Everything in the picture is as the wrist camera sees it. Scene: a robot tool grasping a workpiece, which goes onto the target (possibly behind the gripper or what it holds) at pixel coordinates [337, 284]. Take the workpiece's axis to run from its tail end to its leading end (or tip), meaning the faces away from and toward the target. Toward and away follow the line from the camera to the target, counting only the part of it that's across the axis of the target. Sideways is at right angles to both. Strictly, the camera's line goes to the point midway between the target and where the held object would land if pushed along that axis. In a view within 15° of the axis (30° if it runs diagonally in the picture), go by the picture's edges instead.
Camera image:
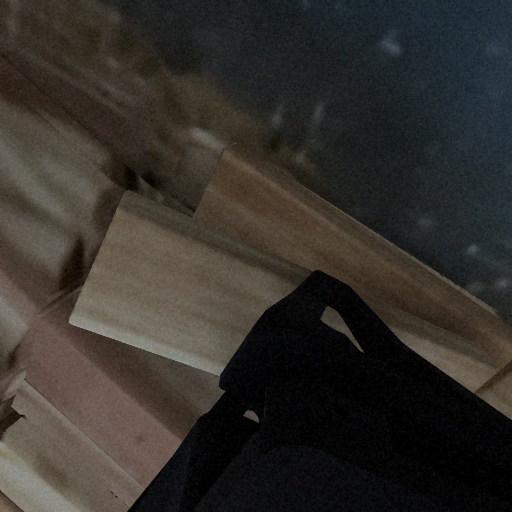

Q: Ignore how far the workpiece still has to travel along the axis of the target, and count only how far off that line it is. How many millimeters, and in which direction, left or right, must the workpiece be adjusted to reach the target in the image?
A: 7.1 mm, right
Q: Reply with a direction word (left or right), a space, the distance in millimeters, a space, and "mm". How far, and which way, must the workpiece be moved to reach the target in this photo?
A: right 7.1 mm
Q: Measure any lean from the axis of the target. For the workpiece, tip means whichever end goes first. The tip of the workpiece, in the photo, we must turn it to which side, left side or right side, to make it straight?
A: right
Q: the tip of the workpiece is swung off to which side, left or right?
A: left
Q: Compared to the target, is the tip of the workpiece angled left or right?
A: Left.
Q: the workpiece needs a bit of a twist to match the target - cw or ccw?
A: ccw
